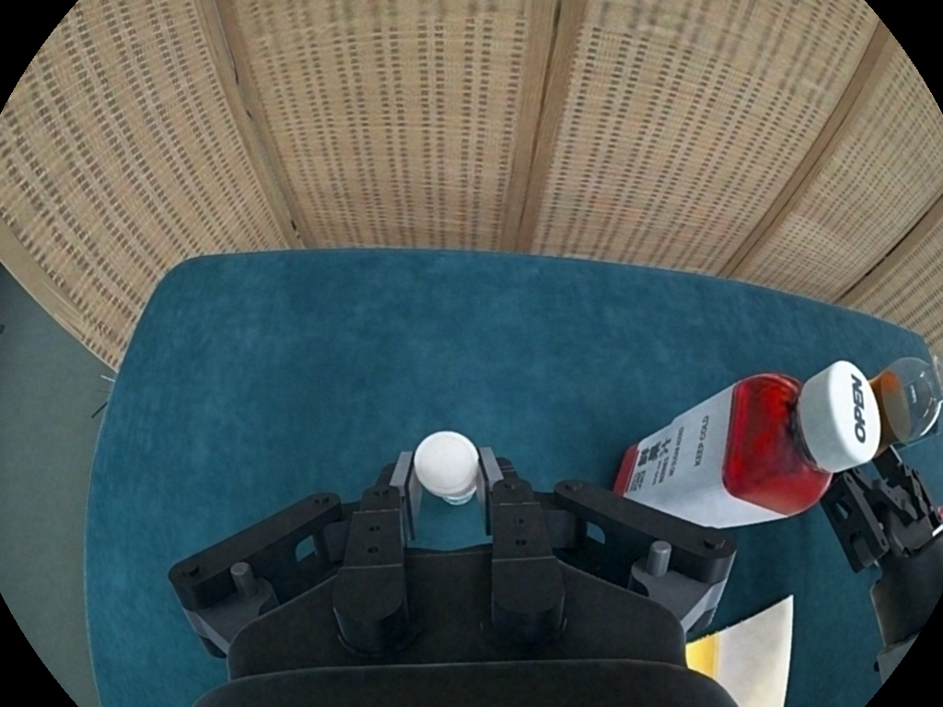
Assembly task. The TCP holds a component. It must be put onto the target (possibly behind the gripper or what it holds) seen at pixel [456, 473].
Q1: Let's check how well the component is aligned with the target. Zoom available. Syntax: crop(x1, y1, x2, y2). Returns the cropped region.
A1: crop(390, 430, 490, 530)
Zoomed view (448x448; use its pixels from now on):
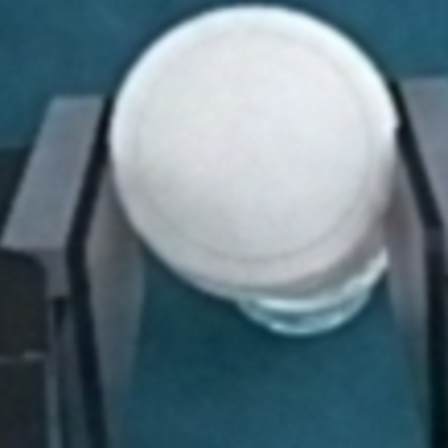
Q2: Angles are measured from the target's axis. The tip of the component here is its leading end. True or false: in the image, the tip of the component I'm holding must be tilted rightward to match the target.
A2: True
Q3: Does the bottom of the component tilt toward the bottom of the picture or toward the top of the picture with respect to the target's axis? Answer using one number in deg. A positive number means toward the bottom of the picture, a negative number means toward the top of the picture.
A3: -1.2
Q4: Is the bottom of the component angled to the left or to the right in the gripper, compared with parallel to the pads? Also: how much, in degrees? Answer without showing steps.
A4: 1.0° left
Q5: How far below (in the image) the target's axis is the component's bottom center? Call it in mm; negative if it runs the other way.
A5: 0.1
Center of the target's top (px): [297, 194]
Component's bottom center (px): [255, 179]
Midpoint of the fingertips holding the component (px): [259, 211]
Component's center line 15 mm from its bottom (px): [255, 160]
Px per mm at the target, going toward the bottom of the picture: 9.0
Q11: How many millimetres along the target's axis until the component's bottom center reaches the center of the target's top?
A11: Can't tell exactly from nearly end-on: about 9 to 28 mm. A side view would settle it.
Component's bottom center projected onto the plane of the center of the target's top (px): [260, 194]
